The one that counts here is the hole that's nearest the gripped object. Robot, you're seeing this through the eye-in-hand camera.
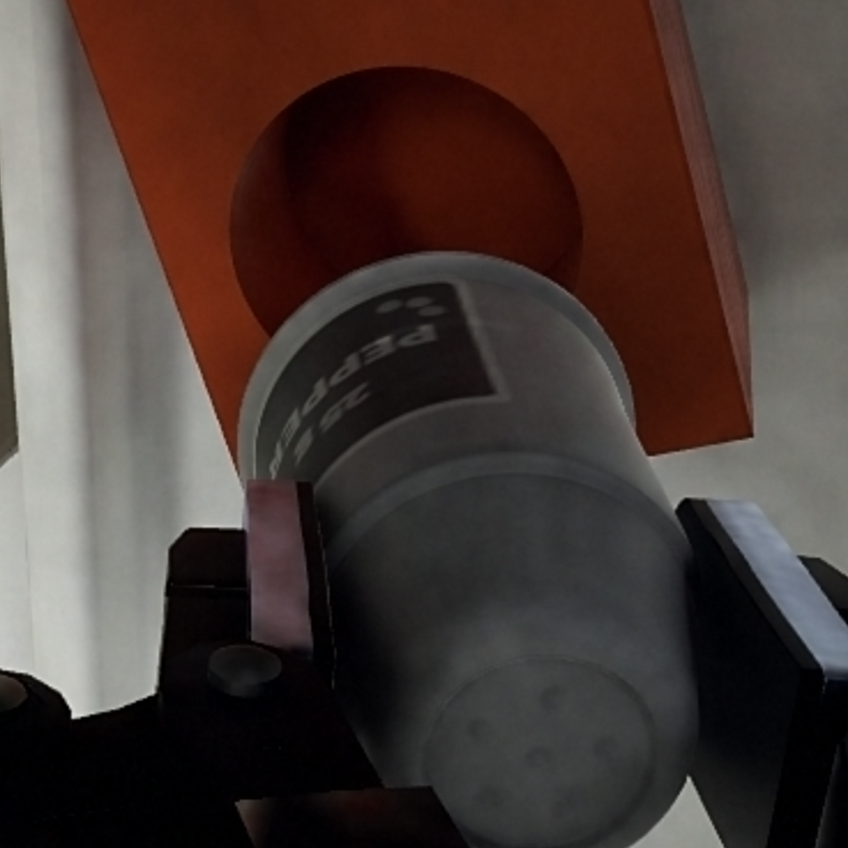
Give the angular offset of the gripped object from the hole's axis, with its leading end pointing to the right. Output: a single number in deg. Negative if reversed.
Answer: -12

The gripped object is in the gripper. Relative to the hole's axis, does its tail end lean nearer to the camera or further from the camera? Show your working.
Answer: Leading end at (432, 438)
50 mm back along its center line: (498, 633)
If it were straight, that would be at (359, 667)
The difference has a component of 70.6 px nearer to the camera
At about 8.87 px/mm, that's 70.6 / 8.87 = 8.0 mm
Its tail end leans asin(8.0 / 50) = 9° that way, so its leading end points further from the camera
So: nearer

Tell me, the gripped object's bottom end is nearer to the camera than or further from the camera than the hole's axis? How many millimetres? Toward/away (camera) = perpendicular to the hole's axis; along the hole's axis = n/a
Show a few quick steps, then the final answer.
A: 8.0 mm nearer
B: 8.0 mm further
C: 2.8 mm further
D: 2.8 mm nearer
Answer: Leading end at (432, 438), hole at (400, 241)
Gap along the axis ≈ 35.9 mm
Pushed straight in, it lands at (469, 325)
Its miss has a component of 55.1 px further from the camera
Scale that way ≈ 6.86 px/mm
Offset = 55.1 / 6.86 = 8.0 mm
So: B

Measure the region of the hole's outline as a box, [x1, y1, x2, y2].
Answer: [229, 66, 582, 402]

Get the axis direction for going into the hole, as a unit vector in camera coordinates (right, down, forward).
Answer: [0.28, -0.45, 0.85]

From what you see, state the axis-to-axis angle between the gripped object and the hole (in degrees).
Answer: 15
